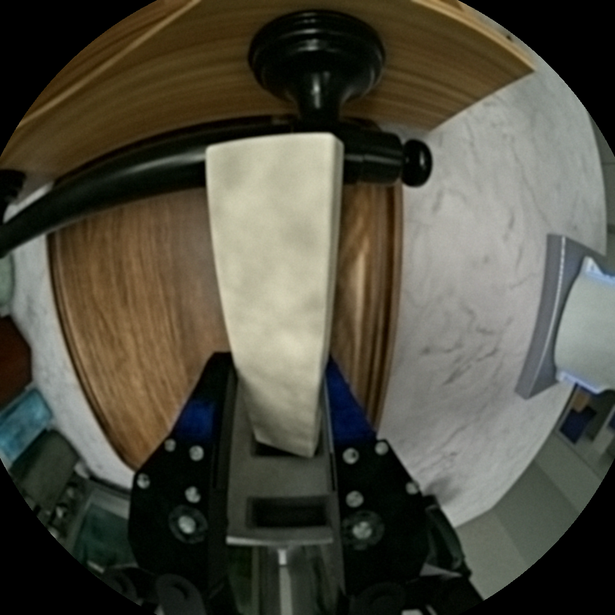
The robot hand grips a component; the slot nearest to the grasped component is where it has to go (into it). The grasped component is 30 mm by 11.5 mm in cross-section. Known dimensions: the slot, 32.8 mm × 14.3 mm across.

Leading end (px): (286, 441)
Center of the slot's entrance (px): (287, 444)
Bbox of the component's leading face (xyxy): [255, 423, 318, 459]
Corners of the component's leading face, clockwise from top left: (264, 423), (318, 440), (311, 459), (255, 440)
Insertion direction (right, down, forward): [-0.01, 0.89, 0.46]
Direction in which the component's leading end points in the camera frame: [-0.02, 0.85, 0.52]
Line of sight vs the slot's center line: 30°
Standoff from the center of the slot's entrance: 3 mm
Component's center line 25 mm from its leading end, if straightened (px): (283, 413)
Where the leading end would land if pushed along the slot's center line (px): (287, 443)

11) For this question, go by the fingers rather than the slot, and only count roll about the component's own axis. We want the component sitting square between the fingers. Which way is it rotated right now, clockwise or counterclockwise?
Right now it's rotated clockwise, by 21°.

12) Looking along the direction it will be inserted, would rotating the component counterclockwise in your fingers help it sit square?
Yes

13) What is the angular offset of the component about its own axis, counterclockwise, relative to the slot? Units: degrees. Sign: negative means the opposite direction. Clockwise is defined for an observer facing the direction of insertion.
-22

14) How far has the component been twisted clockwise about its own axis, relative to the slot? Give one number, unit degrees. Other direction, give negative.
22

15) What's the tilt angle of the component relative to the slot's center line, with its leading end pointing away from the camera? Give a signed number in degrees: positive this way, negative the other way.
4

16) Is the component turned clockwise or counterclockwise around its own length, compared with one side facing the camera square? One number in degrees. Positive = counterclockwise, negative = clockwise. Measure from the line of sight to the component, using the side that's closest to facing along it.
-26
